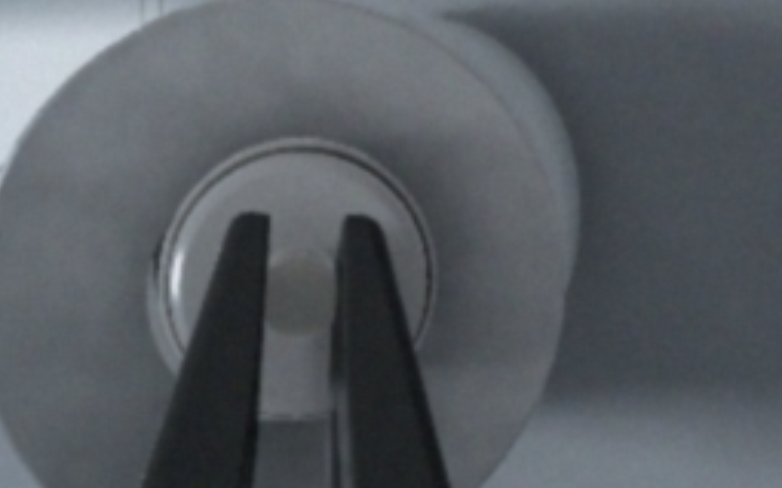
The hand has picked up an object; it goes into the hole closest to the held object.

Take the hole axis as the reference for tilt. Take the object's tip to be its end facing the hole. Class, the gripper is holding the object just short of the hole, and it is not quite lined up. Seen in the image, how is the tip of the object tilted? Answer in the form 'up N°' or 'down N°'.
down 5.3°

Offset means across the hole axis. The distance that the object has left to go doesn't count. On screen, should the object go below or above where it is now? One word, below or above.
below

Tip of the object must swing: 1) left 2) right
1

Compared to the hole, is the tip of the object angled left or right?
Right.

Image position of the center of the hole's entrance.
(279, 291)

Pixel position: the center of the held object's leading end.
(298, 272)

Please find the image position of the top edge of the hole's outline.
(279, 162)

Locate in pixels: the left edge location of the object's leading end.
(162, 276)

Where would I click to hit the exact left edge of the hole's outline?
(146, 297)

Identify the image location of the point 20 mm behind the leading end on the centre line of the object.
(300, 303)

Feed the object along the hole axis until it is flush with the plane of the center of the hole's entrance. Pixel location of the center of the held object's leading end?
(294, 257)

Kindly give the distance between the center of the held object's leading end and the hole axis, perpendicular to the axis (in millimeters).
4 mm
